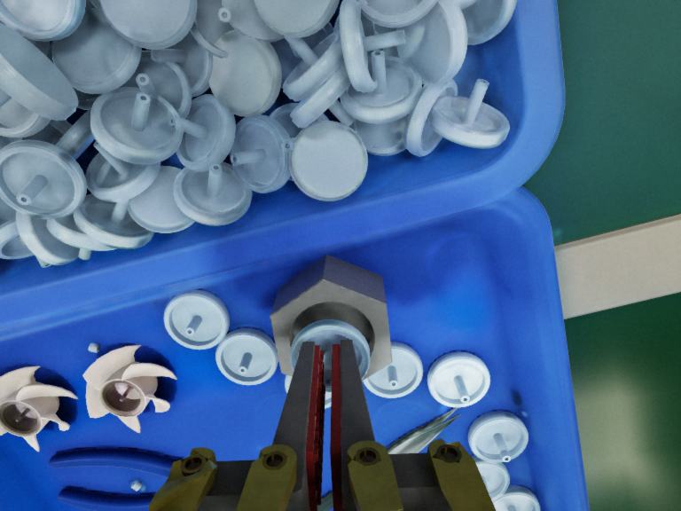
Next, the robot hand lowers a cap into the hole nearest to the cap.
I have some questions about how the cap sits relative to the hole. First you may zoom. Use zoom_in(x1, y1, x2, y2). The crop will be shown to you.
zoom_in(240, 260, 390, 410)
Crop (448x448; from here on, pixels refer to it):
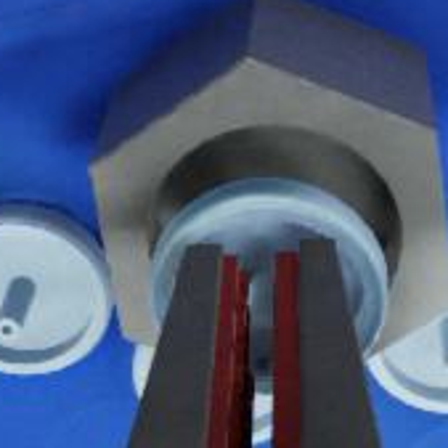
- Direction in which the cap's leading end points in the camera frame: [0.03, -0.40, 0.92]
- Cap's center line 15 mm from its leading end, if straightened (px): [264, 338]
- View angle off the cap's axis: 35°
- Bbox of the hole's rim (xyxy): [147, 124, 402, 347]
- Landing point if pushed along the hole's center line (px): [273, 222]
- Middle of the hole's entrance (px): [274, 239]

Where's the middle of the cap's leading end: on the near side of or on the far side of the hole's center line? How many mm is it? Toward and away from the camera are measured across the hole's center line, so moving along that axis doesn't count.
Near side, 2.9 mm

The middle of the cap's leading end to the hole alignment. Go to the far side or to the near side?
Far side
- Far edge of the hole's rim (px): [265, 347]
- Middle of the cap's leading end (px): [269, 273]
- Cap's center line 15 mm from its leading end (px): [264, 343]

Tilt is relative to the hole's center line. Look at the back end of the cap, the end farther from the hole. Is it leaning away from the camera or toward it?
Away

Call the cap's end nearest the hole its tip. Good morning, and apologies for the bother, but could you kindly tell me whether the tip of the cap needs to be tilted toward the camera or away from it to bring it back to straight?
Away
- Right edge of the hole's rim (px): [402, 250]
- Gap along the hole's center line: 13.4 mm
